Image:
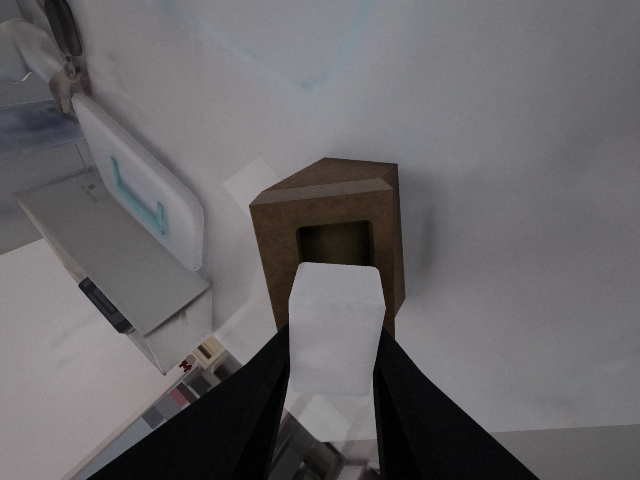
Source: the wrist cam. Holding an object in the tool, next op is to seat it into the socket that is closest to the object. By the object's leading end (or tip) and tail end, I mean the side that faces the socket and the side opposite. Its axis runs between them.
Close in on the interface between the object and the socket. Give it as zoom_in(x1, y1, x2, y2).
zoom_in(220, 150, 430, 360)
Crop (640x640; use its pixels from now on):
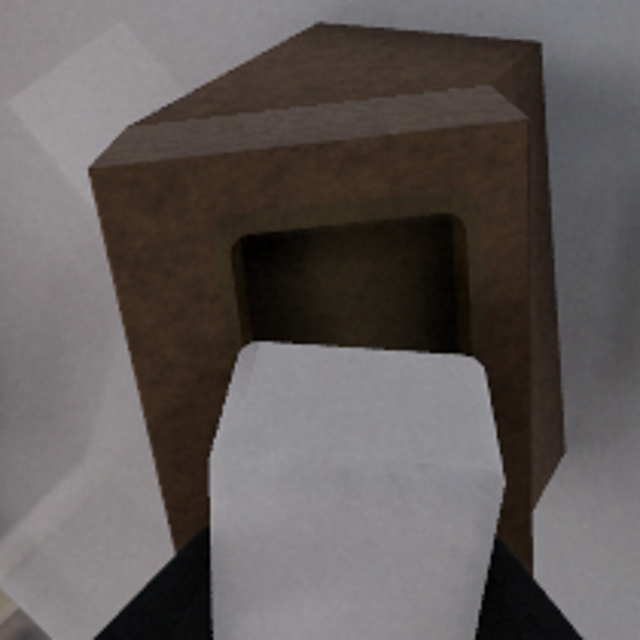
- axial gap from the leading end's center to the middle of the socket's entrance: 14.3 mm

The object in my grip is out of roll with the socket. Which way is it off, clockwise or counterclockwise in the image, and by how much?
Clockwise, by 8°.

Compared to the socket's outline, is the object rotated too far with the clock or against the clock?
with
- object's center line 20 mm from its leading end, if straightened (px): x=354, y=595
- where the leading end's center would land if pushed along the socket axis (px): x=343, y=437

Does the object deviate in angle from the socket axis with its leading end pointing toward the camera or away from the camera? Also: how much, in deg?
toward, 6°

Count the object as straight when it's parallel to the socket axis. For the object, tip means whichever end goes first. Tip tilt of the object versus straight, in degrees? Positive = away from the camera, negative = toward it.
-6°

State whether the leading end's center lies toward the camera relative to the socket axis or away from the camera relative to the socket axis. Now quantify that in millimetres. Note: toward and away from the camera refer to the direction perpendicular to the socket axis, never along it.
away, 8.8 mm

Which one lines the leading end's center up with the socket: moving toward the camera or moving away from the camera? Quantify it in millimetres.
toward, 8.8 mm
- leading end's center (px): x=347, y=493
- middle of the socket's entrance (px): x=358, y=389
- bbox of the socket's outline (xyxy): [219, 210, 478, 537]

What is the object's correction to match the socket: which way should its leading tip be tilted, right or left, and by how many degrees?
Left, 5 degrees

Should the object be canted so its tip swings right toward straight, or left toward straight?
Left
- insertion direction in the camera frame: [0.01, -0.39, 0.92]
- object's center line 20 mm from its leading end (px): x=340, y=607
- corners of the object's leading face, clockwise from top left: x=231, y=334, x=486, y=351, x=443, y=621, x=238, y=603
